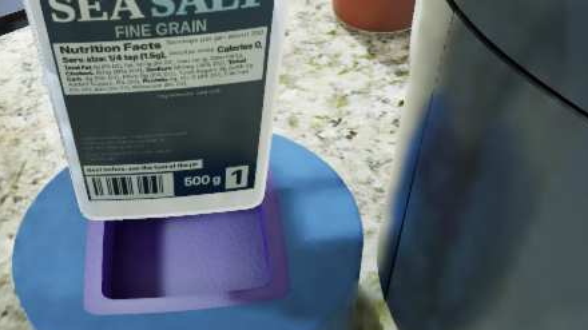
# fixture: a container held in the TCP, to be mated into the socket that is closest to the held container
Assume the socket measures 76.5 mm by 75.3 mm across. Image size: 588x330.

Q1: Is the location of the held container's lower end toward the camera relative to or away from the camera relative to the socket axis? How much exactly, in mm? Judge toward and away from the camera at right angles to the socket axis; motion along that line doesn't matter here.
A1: 5 mm away
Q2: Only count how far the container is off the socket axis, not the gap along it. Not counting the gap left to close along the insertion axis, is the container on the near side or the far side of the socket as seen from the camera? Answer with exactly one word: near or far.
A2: far
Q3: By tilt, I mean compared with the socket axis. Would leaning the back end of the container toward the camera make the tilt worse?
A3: Yes
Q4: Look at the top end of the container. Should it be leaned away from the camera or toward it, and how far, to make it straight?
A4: Away from the camera, 13 degrees
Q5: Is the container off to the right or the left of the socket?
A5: It's off to the left.
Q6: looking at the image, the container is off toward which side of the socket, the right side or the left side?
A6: the left side
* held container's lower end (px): (167, 146)
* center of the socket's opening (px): (183, 231)
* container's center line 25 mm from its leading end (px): (164, 105)
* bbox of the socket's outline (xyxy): [99, 168, 273, 303]
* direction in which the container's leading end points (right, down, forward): [0.05, 0.46, 0.89]
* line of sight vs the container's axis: 38°
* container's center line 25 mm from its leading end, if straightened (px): (160, 96)
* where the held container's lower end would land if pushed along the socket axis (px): (179, 224)
